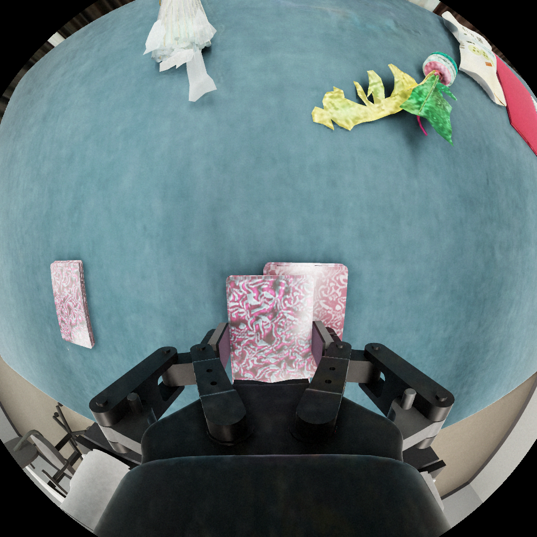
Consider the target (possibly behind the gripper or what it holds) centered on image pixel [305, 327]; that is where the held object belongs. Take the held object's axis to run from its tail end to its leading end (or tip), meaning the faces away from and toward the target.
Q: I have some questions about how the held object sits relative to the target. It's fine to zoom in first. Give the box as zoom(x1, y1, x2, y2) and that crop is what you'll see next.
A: zoom(200, 210, 430, 440)
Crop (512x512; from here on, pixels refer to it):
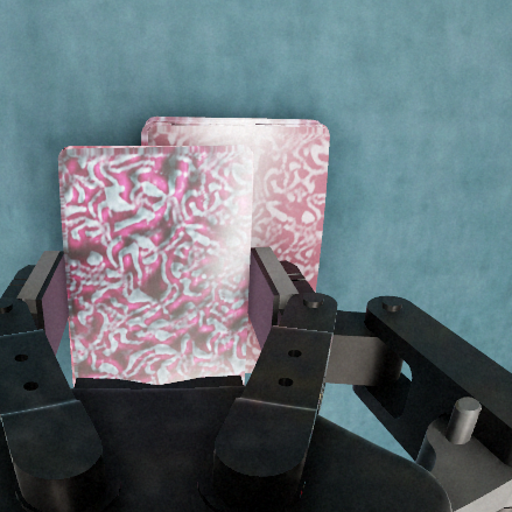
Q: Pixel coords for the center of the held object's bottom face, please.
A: (157, 286)
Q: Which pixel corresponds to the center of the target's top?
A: (234, 262)
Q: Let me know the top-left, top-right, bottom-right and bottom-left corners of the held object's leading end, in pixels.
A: (60, 146), (253, 146), (239, 396), (74, 396)
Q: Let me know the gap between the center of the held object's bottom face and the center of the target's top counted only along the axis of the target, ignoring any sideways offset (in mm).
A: 5.2 mm
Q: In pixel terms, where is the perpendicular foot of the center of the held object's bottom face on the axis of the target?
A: (236, 268)
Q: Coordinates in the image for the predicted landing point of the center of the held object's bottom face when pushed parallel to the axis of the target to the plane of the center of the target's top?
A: (157, 280)
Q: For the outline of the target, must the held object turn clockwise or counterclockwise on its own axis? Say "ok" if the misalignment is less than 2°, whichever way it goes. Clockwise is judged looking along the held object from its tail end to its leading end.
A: ok
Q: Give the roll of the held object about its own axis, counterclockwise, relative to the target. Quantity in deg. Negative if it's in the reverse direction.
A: +1
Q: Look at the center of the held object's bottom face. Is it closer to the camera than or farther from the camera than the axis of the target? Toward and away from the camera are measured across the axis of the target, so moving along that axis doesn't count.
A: Farther
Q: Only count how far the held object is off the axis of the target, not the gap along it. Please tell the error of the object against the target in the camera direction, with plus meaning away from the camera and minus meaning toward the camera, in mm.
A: +1.5 mm
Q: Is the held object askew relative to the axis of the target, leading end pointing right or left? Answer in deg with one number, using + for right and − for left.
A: -1
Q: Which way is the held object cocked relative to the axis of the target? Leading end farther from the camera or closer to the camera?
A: Farther
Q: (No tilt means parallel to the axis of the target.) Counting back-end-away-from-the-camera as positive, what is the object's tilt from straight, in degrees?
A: -2 degrees
